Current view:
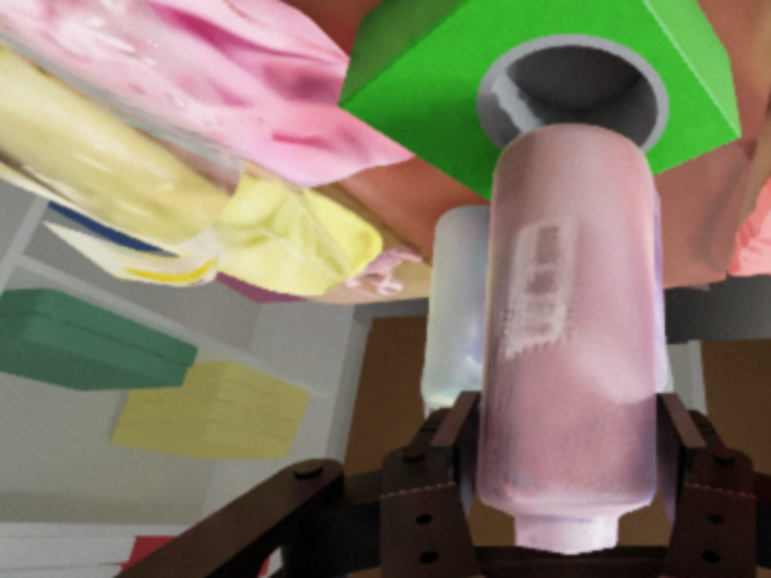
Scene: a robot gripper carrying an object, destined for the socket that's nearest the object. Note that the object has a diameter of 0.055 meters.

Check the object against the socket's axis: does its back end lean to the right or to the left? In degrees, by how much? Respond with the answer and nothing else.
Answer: 0 deg
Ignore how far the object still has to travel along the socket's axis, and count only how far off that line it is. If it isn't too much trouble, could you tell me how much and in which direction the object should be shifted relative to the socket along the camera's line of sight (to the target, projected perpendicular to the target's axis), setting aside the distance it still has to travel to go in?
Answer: 13 mm toward the camera
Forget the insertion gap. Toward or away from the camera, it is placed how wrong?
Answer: Too far away from the camera
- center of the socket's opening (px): (573, 117)
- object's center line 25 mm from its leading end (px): (572, 234)
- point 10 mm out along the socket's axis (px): (573, 140)
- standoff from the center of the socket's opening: 1.3 cm
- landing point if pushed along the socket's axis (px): (574, 144)
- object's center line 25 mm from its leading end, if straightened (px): (573, 234)
